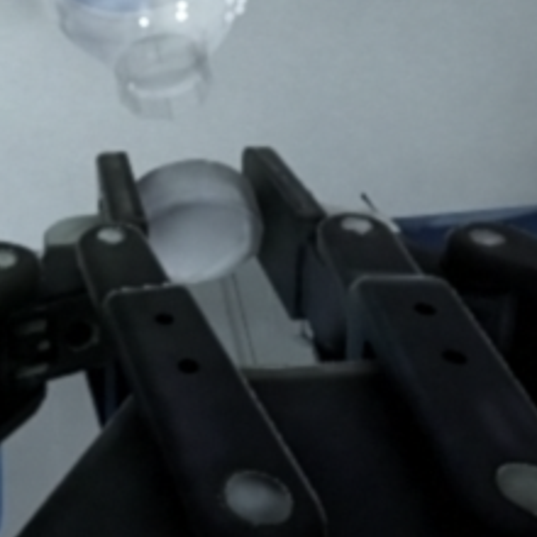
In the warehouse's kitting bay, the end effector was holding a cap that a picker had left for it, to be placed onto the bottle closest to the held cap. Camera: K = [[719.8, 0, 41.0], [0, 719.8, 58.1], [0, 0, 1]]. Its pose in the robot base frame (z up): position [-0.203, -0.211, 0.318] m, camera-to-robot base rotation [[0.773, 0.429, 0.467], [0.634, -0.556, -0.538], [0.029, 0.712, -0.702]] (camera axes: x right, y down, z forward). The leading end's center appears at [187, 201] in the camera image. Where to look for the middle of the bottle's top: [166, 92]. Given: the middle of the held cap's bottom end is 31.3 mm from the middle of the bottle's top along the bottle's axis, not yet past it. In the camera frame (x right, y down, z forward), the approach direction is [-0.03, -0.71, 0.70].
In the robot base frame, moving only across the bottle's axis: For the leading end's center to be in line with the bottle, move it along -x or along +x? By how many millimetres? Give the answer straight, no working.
1.9 mm -x

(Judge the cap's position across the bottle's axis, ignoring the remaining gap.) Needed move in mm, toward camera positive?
2.6 mm

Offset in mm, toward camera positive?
-2.6 mm

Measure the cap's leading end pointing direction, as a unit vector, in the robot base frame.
[0.08, -0.08, -0.99]

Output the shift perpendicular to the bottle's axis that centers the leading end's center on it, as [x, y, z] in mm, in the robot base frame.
[-1.9, 1.8, 0.0]

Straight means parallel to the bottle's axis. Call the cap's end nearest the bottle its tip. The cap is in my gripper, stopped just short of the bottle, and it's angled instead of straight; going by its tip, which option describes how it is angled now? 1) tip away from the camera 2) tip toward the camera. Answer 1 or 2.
1

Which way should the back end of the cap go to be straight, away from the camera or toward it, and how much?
Away from the camera, 6 degrees.
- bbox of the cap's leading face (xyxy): [122, 156, 252, 241]
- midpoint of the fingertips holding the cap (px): [183, 188]
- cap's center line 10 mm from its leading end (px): [195, 237]
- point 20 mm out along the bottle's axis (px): [178, 154]
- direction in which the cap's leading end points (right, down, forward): [-0.02, -0.63, 0.78]
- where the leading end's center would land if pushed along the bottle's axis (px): [166, 98]
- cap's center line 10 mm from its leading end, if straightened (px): [194, 240]
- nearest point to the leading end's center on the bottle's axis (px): [187, 195]
